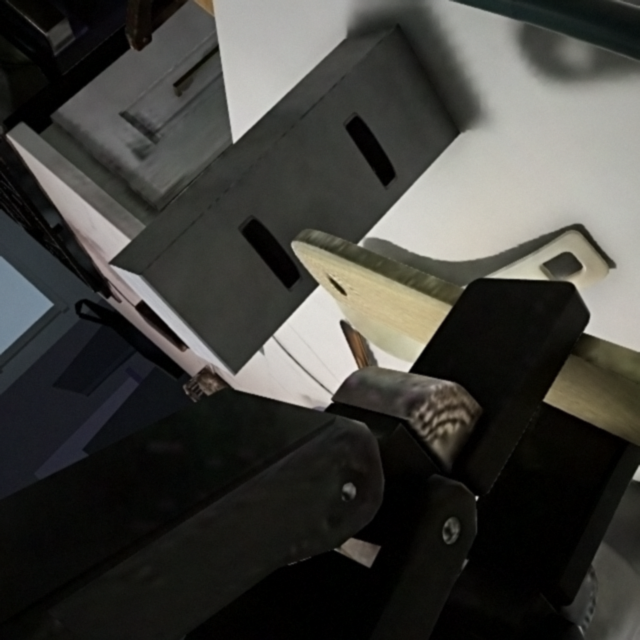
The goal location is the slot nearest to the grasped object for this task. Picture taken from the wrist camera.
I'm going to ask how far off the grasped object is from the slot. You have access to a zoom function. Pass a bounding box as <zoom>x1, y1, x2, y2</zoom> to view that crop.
<zoom>230, 80, 560, 410</zoom>
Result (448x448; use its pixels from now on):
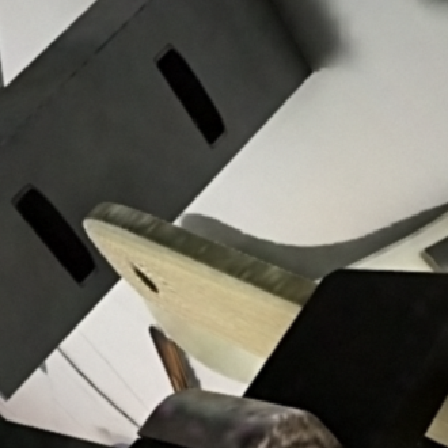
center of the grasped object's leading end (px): [109, 244]
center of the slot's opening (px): [58, 235]
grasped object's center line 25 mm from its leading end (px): [163, 265]
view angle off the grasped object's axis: 28°
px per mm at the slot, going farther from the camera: 3.5
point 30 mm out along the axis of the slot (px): [120, 247]
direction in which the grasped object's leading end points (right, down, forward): [-0.44, -0.25, 0.86]
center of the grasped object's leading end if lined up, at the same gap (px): [119, 247]
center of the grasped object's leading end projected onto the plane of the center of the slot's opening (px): [48, 232]
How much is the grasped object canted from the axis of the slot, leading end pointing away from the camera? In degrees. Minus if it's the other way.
4
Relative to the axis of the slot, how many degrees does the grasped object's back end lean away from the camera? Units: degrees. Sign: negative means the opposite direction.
-4
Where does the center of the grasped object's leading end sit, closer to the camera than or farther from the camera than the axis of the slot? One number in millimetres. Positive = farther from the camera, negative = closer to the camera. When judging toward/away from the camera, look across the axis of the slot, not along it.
-2.7
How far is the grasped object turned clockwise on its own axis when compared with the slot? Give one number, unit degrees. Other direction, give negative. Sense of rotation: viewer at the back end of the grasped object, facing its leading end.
0
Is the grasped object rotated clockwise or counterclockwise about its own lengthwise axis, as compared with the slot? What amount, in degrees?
0°
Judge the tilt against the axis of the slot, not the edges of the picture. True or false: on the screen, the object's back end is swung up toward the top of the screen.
False
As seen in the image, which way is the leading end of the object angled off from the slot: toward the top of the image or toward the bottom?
top
